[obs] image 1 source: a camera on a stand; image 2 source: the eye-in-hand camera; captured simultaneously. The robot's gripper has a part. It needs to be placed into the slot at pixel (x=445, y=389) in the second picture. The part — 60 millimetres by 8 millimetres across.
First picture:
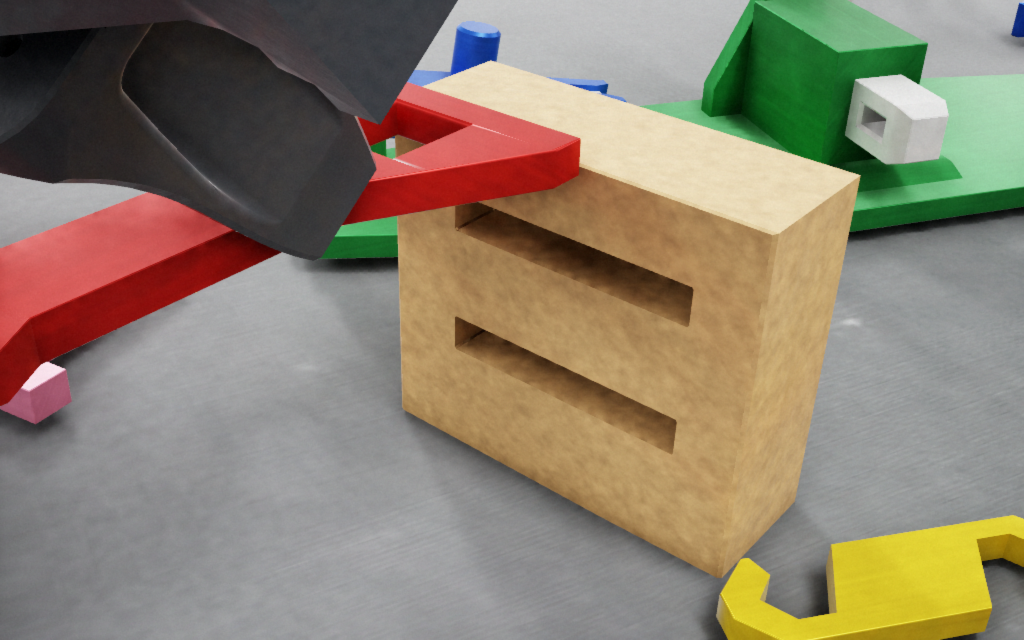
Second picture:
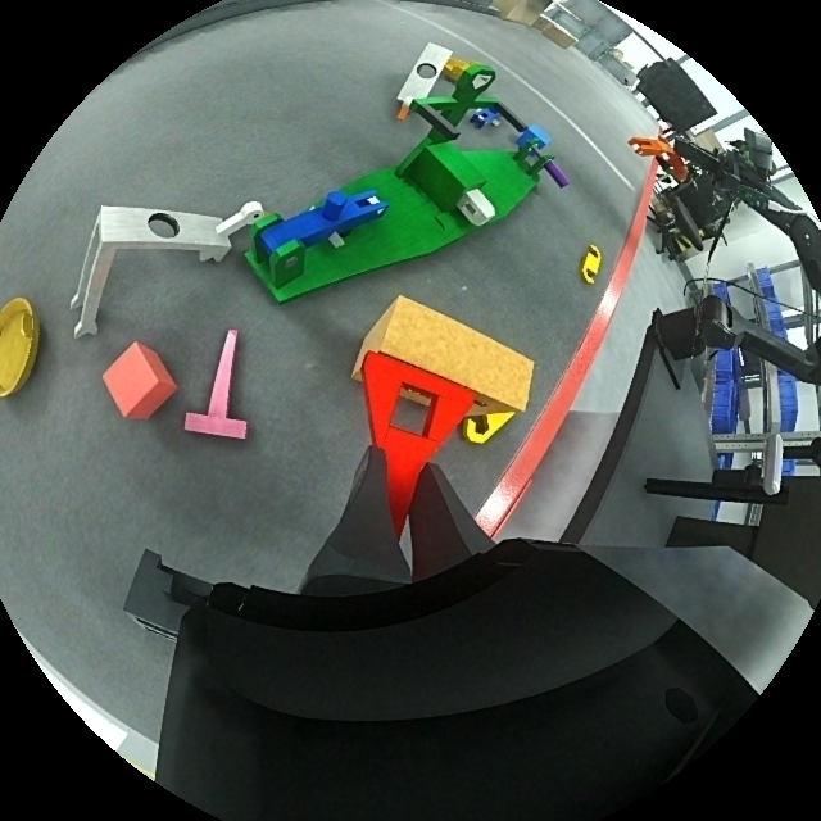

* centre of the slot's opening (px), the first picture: (565, 256)
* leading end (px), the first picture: (463, 117)
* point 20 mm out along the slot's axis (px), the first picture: (503, 293)
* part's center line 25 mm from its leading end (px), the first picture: (376, 153)
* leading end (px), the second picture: (422, 373)
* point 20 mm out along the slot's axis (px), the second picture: (437, 421)
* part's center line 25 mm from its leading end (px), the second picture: (409, 420)
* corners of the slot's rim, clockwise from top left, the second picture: (397, 373), (402, 370), (489, 405), (482, 406)
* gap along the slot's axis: 3.4 mm
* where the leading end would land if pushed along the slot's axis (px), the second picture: (424, 367)
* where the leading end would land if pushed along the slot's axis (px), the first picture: (473, 113)

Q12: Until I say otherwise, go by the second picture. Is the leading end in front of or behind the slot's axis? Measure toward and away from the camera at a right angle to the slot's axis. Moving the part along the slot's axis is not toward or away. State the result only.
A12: in front

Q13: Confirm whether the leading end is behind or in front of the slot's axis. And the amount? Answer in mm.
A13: 32.2 mm in front

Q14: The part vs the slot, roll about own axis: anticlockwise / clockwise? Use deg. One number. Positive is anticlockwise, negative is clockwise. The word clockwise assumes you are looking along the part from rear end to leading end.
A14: +1

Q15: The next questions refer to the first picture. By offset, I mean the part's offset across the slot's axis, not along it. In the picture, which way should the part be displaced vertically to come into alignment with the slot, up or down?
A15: Down

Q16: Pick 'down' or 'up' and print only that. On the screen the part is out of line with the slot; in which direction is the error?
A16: up
